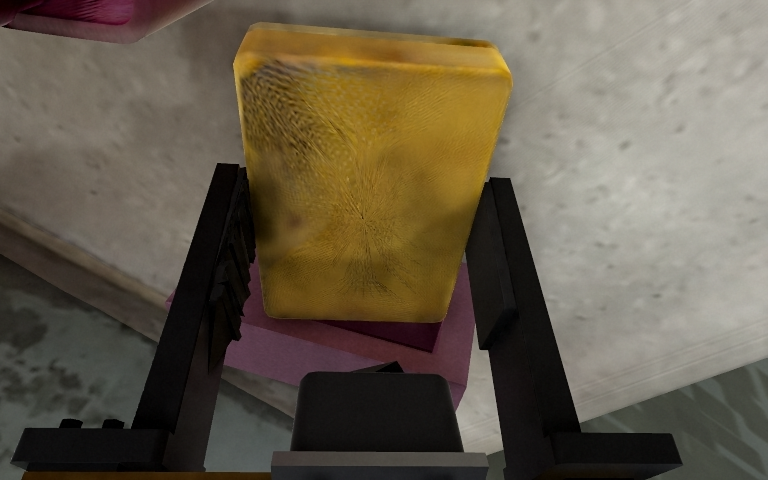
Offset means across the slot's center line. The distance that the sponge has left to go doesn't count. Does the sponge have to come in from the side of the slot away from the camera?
Yes

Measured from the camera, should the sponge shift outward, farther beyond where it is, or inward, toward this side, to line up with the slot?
Inward

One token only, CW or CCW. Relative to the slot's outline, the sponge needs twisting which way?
CW

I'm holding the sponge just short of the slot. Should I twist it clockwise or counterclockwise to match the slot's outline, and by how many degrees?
Clockwise, 16 degrees.
